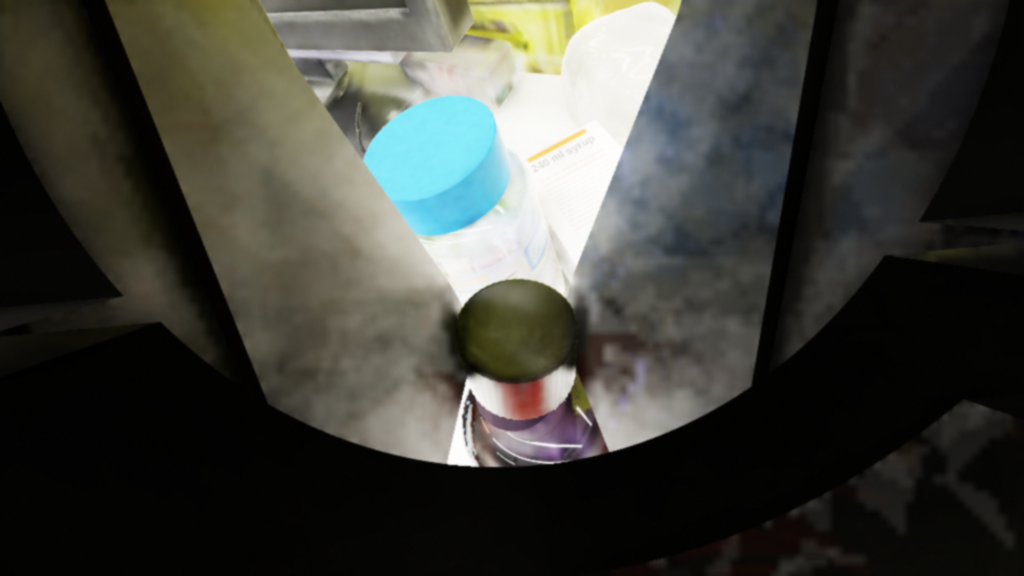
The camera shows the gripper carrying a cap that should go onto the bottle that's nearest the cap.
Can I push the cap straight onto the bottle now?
Not yet. Tilt the cap's back end 12 degrees to the left and 8 degrees toward the bottom of the picture, pivoting on its leading end. Move the cap 3.4 mm to the left and 2.9 mm toward the bottom of the picture. Then slide it straight on.
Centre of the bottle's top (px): (515, 387)
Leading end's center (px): (521, 367)
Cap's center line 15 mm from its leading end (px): (517, 336)
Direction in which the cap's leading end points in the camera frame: [0.07, 0.62, 0.79]
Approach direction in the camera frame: [0.27, 0.48, 0.84]
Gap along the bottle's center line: 6.7 mm
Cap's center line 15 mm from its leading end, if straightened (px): (503, 346)
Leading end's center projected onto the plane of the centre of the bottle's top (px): (527, 375)
